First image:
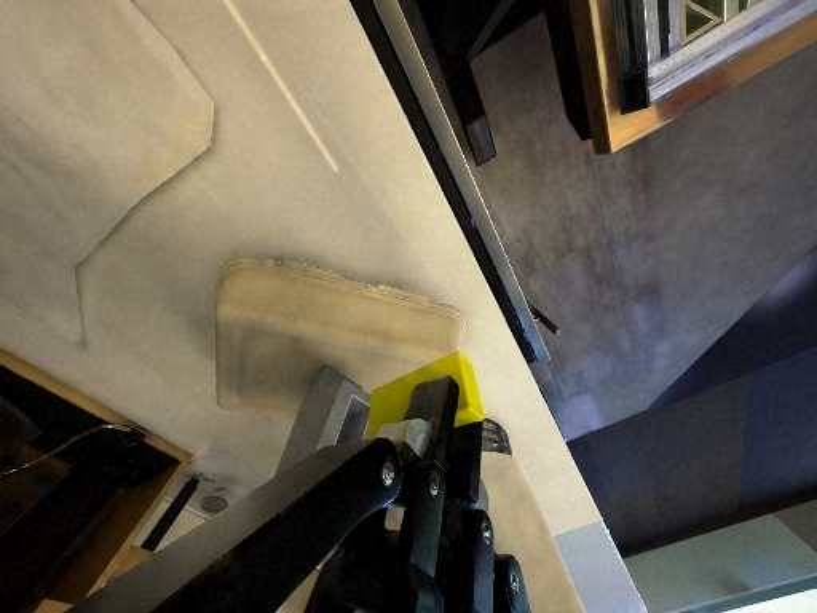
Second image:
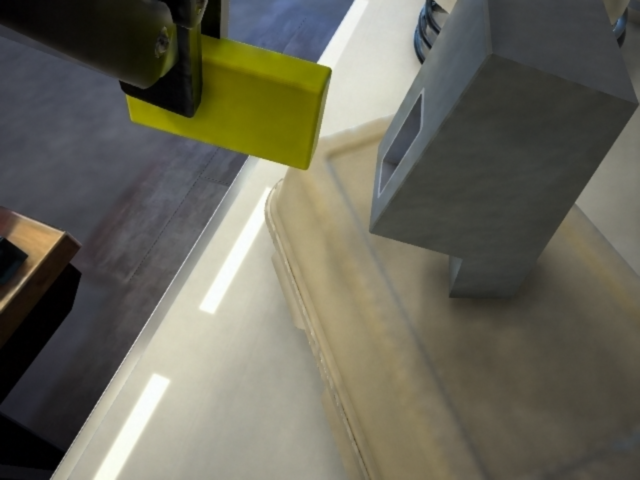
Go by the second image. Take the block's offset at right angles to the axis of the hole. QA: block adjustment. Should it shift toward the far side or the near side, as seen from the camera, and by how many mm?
Far side, 4.2 mm
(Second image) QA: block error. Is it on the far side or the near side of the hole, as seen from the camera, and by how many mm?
Near side, 4.2 mm
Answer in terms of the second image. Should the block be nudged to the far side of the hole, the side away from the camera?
Yes
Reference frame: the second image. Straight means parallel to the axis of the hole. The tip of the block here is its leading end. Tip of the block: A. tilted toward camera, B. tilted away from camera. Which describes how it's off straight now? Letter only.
A
